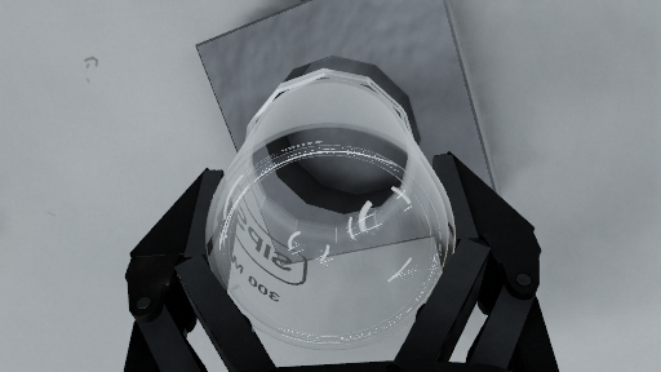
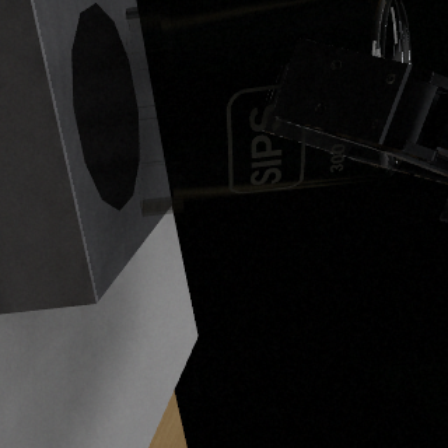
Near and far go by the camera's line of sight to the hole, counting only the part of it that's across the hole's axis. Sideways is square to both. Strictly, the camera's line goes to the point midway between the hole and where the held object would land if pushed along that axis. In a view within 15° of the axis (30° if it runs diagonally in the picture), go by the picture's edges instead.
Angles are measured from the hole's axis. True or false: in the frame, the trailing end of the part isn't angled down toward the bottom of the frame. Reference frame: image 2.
False
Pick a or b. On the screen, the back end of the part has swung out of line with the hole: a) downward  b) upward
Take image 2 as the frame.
a
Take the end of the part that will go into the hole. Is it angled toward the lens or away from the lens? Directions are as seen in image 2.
Toward the lens
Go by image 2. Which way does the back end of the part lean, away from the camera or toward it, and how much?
Away from the camera, 16 degrees.
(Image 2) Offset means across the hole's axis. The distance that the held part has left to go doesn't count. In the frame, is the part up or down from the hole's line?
It's down from the line in the frame.
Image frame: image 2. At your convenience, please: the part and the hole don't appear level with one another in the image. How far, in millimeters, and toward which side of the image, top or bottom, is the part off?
Toward the bottom, 3.8 mm
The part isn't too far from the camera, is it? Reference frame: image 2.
No, it isn't.
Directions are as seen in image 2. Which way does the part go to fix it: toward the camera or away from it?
Away from the camera, 1.6 mm.
